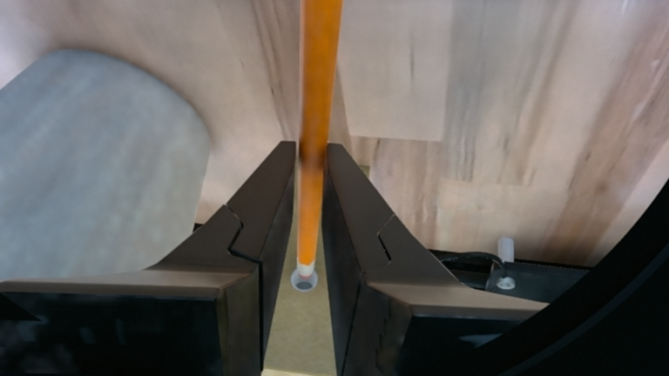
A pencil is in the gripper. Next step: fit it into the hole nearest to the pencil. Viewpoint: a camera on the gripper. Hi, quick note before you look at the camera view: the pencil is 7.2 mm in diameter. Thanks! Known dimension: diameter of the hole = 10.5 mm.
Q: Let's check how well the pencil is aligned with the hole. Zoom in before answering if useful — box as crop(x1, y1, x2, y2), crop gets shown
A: crop(250, 210, 350, 310)
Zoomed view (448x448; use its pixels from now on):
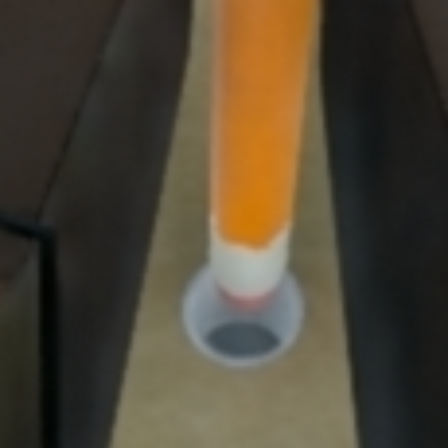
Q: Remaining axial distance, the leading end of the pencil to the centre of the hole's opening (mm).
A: 2.8 mm
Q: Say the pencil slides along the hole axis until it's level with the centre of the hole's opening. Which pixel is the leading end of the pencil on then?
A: [246, 292]
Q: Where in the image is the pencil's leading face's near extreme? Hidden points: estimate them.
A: [245, 311]
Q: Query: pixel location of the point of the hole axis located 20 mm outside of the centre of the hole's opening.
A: [247, 224]
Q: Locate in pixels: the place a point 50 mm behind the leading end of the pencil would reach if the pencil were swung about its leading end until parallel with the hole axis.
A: [258, 29]
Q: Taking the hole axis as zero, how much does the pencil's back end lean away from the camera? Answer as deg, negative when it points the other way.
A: -4
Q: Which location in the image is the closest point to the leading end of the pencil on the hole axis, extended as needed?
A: [243, 297]
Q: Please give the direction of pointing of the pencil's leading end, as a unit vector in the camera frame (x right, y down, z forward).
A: [-0.07, 0.47, 0.88]
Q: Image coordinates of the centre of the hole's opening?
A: [243, 308]
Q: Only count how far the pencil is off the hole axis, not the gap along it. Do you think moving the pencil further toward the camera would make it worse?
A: No
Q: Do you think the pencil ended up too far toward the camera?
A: No
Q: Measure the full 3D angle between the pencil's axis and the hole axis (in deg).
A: 5°
